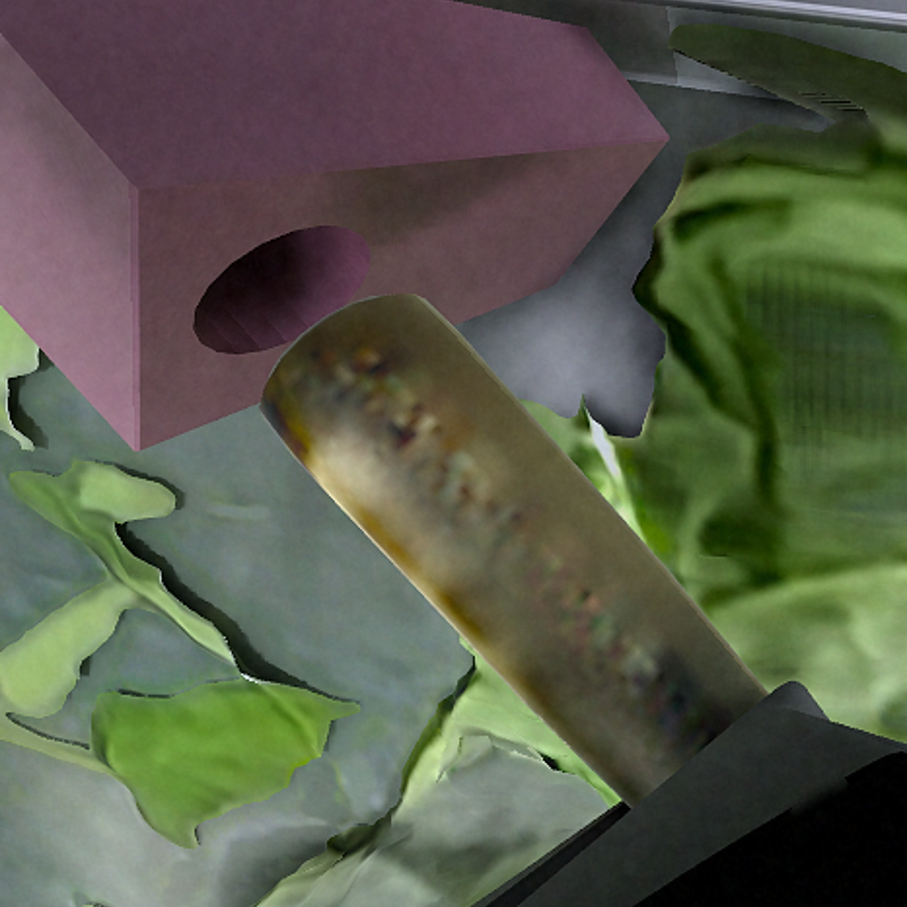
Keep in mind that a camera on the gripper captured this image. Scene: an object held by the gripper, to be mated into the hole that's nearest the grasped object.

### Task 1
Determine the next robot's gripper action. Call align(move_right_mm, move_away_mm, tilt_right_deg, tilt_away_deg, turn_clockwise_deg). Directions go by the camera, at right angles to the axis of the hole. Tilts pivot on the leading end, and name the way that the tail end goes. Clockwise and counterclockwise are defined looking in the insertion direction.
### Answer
align(-0.3, 11.6, -2, 0, 0)

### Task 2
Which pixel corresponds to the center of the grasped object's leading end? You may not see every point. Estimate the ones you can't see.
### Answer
x=340, y=349

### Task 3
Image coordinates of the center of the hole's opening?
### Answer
x=290, y=294

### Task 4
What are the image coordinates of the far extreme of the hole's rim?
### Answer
x=318, y=326

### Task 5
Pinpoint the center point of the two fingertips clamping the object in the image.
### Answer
x=748, y=765

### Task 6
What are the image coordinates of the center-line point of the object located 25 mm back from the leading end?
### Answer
x=471, y=493

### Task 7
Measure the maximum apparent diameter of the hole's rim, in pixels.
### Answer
194 px

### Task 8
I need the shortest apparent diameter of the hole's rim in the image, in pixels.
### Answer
99 px

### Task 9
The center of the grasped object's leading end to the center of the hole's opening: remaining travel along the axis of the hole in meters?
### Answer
0.0151 m

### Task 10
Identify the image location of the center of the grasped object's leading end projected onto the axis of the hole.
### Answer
x=359, y=374

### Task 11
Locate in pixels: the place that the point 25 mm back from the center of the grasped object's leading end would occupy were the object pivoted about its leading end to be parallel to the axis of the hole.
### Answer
x=467, y=496

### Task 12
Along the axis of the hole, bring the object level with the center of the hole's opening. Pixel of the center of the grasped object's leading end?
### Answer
x=260, y=255
